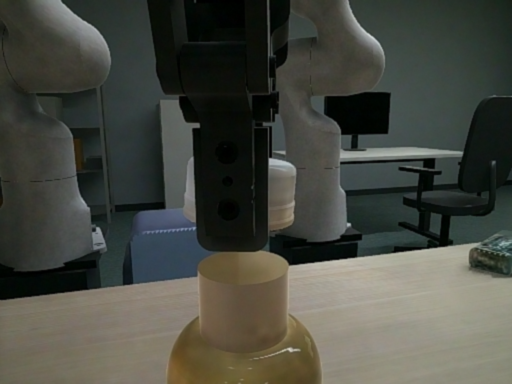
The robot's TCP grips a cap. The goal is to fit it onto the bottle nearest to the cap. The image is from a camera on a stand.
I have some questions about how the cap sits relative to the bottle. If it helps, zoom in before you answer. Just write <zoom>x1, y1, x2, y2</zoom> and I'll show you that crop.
<zoom>120, 140, 330, 350</zoom>
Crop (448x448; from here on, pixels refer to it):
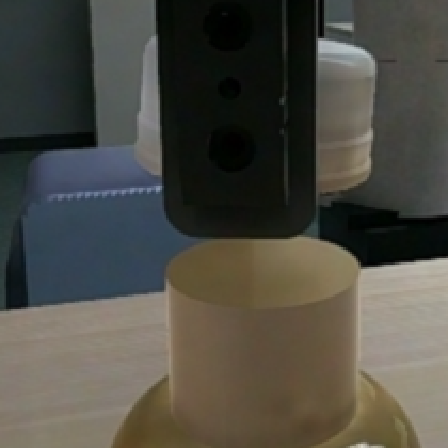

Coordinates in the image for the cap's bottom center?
[253, 161]

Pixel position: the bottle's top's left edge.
[165, 268]

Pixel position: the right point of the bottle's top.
[360, 264]

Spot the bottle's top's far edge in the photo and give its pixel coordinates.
[262, 233]

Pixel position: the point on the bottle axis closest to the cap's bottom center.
[261, 159]

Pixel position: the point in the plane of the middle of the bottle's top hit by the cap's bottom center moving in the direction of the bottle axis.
[255, 268]

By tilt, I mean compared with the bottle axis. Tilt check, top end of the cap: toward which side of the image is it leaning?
Right

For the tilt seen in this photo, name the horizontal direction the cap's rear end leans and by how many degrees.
Right, 5°
